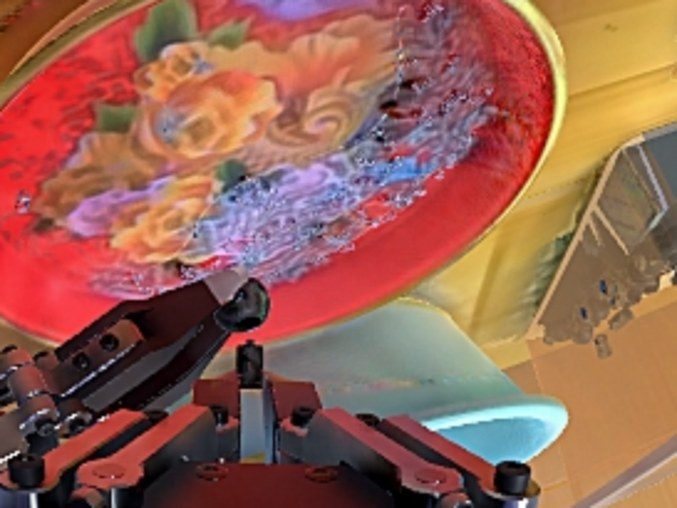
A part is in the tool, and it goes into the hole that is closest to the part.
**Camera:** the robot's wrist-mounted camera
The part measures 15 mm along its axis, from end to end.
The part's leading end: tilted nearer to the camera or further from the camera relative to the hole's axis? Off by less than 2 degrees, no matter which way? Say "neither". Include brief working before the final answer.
If it were straight, the part would be seen about 67° from end-on
It's seen about 82° from end-on
Its tail end leans 82 - 67 = 15° further from the camera, so its leading end points nearer to the camera
So: nearer
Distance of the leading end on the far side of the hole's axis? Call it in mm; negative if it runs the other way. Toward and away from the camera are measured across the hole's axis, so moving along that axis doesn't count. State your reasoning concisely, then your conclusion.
Leading end at (250, 339), hole at (246, 324)
Gap along the axis ≈ 4.2 mm
Pushed straight in, it lands at (246, 327)
Its miss has a component of 3.0 px further from the camera
Scale that way ≈ 1.34 px/mm
Offset = 3.0 / 1.34 = 2.2 mm
So: 2.2
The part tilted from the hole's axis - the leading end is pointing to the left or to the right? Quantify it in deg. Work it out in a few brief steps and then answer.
Leading end at (250, 339)
10 mm back along its center line: (249, 372)
If it were straight, that would be at (258, 369)
The difference has a component of 9.8 px to the left
At about 3.39 px/mm, that's 9.8 / 3.39 = 2.9 mm
Its tail end leans asin(2.9 / 10) = 17° that way, so its leading end points to the right
So: 17 degrees right
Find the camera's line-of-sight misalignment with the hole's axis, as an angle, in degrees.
66
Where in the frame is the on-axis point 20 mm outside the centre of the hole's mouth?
(263, 384)
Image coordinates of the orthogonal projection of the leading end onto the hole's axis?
(250, 336)
